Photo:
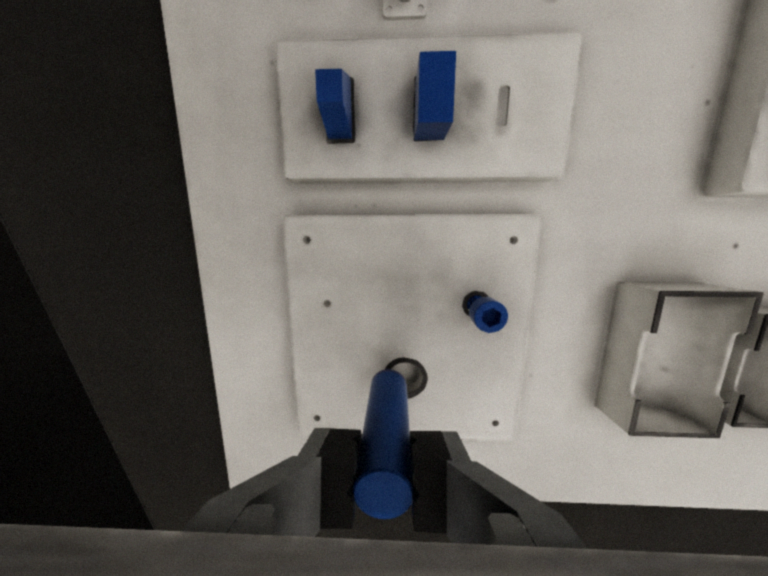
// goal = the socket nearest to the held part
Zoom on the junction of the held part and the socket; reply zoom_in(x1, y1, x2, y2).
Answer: zoom_in(290, 290, 510, 510)
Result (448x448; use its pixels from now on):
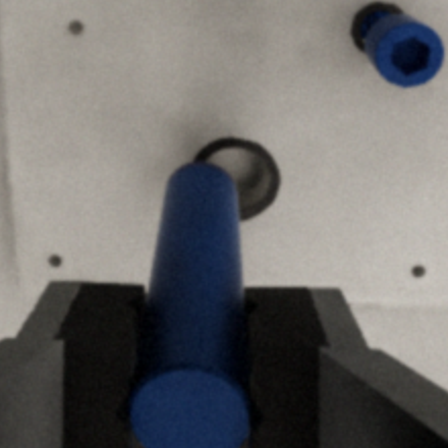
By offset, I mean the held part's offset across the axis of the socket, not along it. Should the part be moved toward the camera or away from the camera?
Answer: away from the camera
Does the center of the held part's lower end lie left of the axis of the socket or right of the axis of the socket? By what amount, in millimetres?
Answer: left, 8 mm
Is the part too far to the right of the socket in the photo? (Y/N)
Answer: N
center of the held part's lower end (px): (201, 193)
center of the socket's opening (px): (234, 180)
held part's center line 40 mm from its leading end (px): (193, 348)
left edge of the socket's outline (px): (198, 180)
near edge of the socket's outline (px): (234, 147)
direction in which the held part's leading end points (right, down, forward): [0.05, -0.19, 0.98]
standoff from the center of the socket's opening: 10 mm
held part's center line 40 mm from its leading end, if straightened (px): (194, 350)
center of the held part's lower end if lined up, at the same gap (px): (236, 204)
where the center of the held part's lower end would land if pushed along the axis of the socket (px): (202, 170)
